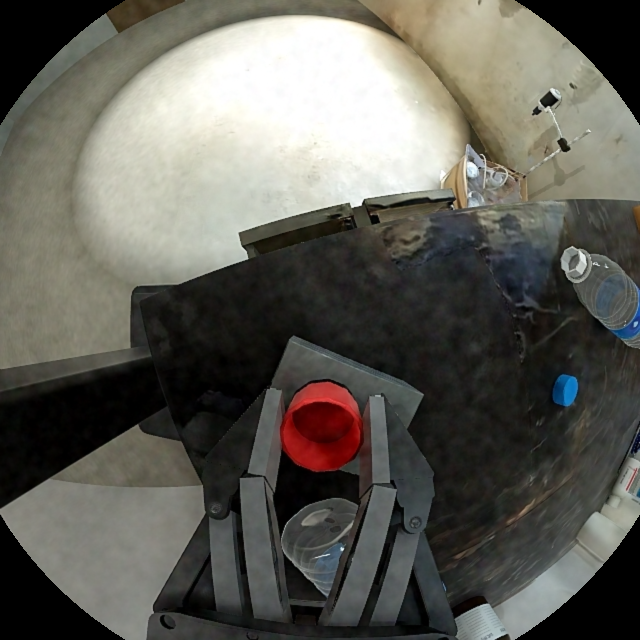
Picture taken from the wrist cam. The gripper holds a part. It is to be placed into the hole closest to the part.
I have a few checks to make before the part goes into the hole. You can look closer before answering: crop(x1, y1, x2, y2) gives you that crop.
crop(250, 330, 400, 480)
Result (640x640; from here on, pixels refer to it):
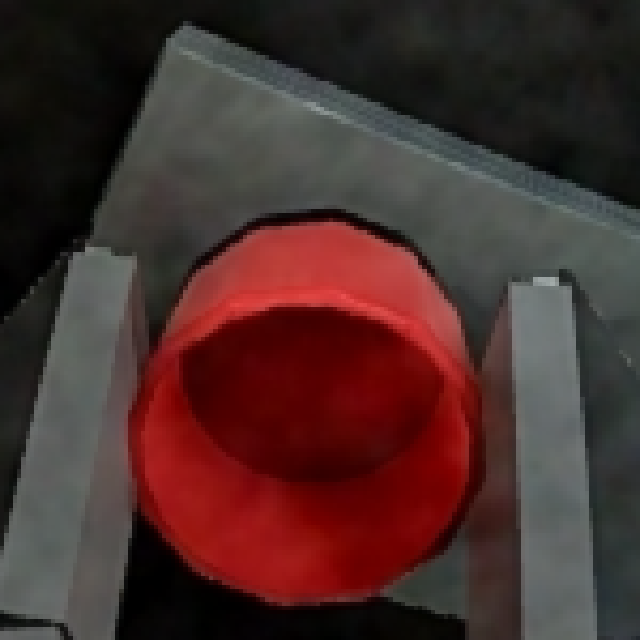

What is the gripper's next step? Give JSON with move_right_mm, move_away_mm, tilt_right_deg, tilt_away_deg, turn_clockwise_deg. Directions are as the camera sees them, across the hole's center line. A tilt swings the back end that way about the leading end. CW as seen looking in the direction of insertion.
{"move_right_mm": 0.0, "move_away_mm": 0.0, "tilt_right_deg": 4, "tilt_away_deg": 2, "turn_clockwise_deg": 0}

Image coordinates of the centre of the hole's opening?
(313, 350)

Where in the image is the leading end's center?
(314, 359)

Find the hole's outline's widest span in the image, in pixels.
298

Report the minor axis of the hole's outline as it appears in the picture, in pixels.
268

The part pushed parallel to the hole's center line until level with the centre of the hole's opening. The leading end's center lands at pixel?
(313, 351)

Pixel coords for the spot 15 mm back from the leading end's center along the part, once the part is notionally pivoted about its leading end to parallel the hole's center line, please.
(320, 408)
